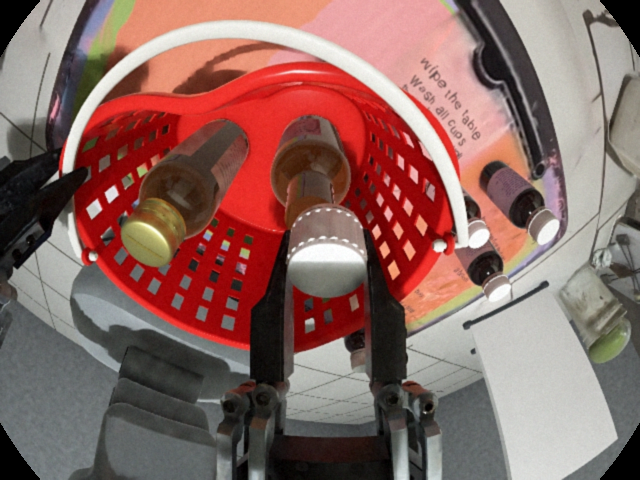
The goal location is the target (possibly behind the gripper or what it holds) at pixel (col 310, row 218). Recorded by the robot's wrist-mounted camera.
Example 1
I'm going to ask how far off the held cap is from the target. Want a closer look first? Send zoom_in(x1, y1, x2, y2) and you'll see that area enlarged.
zoom_in(250, 160, 380, 290)
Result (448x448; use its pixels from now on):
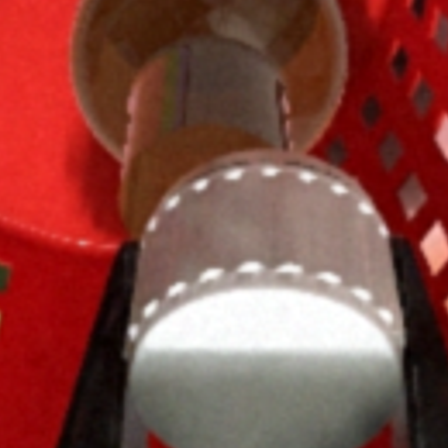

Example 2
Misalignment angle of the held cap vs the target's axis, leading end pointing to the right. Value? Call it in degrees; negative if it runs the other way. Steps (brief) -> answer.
Leading end at (266, 248)
20 mm back along its center line: (265, 357)
If it were straight, that would be at (276, 358)
The difference has a component of 10.8 px to the left
At about 8.84 px/mm, that's 10.8 / 8.84 = 1.2 mm
Its tail end leans asin(1.2 / 20) = 3° that way, so its leading end points to the right
Answer: 3

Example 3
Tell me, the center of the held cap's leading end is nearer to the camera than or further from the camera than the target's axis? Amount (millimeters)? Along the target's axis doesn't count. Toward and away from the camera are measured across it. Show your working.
Leading end at (266, 248), target at (209, 203)
Gap along the axis ≈ 5.6 mm
Pushed straight on, it lands at (263, 222)
Its miss has a component of 22.3 px further from the camera
Scale that way ≈ 6.03 px/mm
Offset = 22.3 / 6.03 = 3.7 mm
Answer: 3.7 mm further

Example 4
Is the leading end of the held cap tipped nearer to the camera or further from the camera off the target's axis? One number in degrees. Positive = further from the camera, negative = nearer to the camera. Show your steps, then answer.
If it were straight, the held cap would be seen about 38° from end-on
It's seen about 38° from end-on
Its tail end leans 38 - 38 = 0°
Answer: 0

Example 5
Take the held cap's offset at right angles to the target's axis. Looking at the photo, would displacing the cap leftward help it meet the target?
Yes

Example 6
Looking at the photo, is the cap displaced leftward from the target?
No
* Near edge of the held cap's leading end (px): (263, 146)
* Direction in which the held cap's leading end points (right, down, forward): [0.03, -0.64, 0.77]
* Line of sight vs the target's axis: 35°
